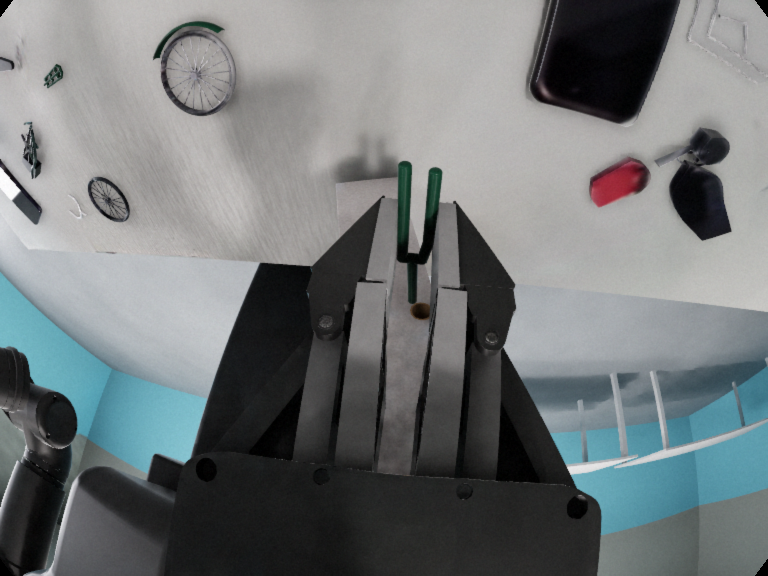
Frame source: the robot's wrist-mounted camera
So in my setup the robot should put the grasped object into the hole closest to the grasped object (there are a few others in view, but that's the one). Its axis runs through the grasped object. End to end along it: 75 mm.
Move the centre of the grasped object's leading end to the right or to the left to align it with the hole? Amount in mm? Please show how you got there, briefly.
Leading end at (412, 301), hole at (421, 311)
Gap along the axis ≈ 4.2 mm
Pushed straight in, it lands at (411, 305)
Its miss has a component of 10.3 px to the left
Scale that way ≈ 2.03 px/mm
Offset = 10.3 / 2.03 = 5.1 mm
=> right, 5.1 mm
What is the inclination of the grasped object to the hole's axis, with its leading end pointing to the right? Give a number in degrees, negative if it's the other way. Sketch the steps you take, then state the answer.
Leading end at (412, 301)
50 mm back along its center line: (417, 222)
If it were straight, that would be at (419, 222)
The difference has a component of 1.5 px to the left
At about 2.73 px/mm, that's 1.5 / 2.73 = 0.5 mm
Its back end leans asin(0.5 / 50) = 1° that way, so its leading end points to the right
=> 1
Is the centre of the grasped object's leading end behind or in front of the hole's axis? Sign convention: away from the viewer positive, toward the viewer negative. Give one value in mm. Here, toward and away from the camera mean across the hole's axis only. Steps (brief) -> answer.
Leading end at (412, 301), hole at (421, 311)
Gap along the axis ≈ 4.2 mm
Pushed straight in, it lands at (411, 305)
Its miss has a component of 4.1 px away from the viewer
Scale that way ≈ 1.69 px/mm
Offset = 4.1 / 1.69 = 2.4 mm
=> 2.4
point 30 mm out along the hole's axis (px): (427, 271)
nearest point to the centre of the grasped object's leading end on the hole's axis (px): (422, 306)
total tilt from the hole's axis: 1°
